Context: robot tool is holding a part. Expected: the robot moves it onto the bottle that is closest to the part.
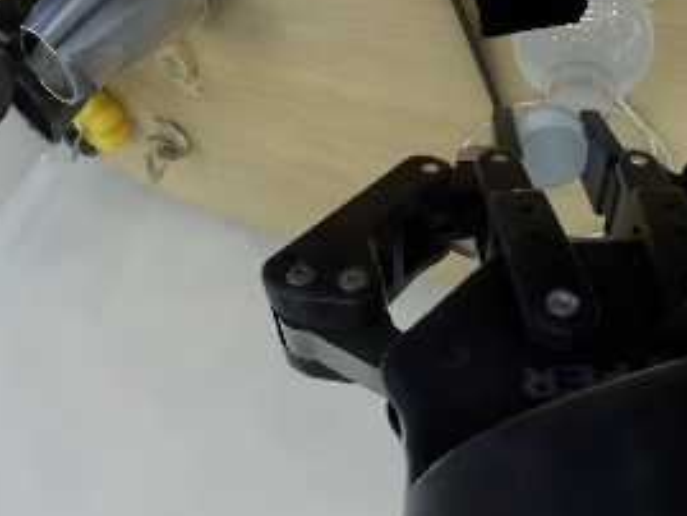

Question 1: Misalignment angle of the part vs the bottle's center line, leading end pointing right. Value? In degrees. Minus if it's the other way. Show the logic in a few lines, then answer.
Leading end at (545, 140)
10 mm back along its center line: (549, 156)
If it were straight, that would be at (542, 162)
The difference has a component of 7.0 px right
At about 2.97 px/mm, that's 7.0 / 2.97 = 2.4 mm
Its tail end leans asin(2.4 / 10) = 14° that way, so its leading end points left
Final answer: -14
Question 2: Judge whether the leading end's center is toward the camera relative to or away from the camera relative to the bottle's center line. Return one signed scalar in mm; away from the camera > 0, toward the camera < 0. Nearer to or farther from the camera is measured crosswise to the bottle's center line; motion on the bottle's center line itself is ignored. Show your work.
Leading end at (545, 140), bottle at (577, 113)
Gap along the axis ≈ 13.7 mm
Pushed straight on, it lands at (549, 114)
Its miss has a component of 4.3 px away from the camera
Scale that way ≈ 1.97 px/mm
Offset = 4.3 / 1.97 = 2.2 mm
Final answer: +2.2
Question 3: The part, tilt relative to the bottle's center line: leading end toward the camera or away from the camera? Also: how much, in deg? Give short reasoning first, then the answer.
Leading end at (545, 140)
10 mm back along its center line: (549, 156)
If it were straight, that would be at (542, 162)
The difference has a component of 5.3 px toward the camera
At about 1.96 px/mm, that's 5.3 / 1.96 = 2.7 mm
Its tail end leans asin(2.7 / 10) = 16° that way, so its leading end points away from the camera
Final answer: away, 16°
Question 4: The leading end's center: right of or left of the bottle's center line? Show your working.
Leading end at (545, 140), bottle at (577, 113)
Gap along the axis ≈ 13.7 mm
Pushed straight on, it lands at (549, 114)
Its miss has a component of 28.4 px left
Scale that way ≈ 2.69 px/mm
Offset = 28.4 / 2.69 = 10.6 mm
Final answer: left
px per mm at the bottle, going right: 2.7
